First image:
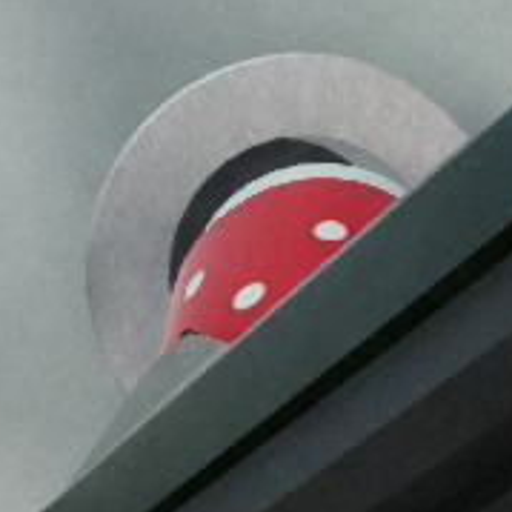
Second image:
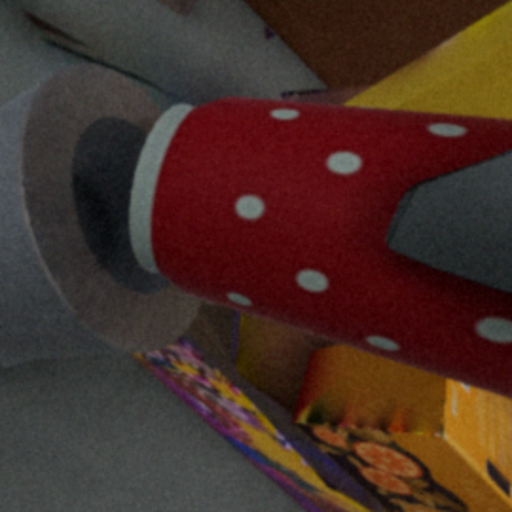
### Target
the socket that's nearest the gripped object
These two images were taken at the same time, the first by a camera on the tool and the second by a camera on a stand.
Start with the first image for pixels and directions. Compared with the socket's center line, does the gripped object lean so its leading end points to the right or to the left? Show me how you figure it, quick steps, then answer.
Leading end at (322, 279)
10 mm back along its center line: (322, 306)
If it were straight, that would be at (331, 285)
The difference has a component of 7.9 px to the left
At about 5.1 px/mm, that's 7.9 / 5.1 = 1.5 mm
Its tail end leans asin(1.5 / 10) = 9° that way, so its leading end points to the right
Final answer: Right

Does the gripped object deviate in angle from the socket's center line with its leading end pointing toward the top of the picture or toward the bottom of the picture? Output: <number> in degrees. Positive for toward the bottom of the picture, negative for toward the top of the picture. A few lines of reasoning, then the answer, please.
Leading end at (322, 279)
10 mm back along its center line: (322, 306)
If it were straight, that would be at (331, 285)
The difference has a component of 21.6 px toward the bottom of the picture
At about 5.14 px/mm, that's 21.6 / 5.14 = 4.2 mm
Its tail end leans asin(4.2 / 10) = 25° that way, so its leading end points toward the top of the picture
Final answer: -25

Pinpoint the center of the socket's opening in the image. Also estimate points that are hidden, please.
(306, 272)

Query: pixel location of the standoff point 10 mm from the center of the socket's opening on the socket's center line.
(314, 278)

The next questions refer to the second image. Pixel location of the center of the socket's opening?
(137, 204)

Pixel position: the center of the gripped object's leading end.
(173, 191)

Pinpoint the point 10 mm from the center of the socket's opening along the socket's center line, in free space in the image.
(162, 196)

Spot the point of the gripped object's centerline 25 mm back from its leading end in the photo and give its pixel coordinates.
(252, 207)

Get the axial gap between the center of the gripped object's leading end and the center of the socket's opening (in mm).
13.6

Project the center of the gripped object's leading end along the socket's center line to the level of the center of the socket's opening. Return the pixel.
(138, 203)

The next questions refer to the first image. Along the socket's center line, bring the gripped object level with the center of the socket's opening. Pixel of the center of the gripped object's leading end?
(310, 272)

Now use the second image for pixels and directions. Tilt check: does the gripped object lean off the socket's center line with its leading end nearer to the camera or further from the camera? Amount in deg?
2° nearer

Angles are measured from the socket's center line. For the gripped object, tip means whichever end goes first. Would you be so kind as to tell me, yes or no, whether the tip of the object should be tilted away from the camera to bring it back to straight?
Yes
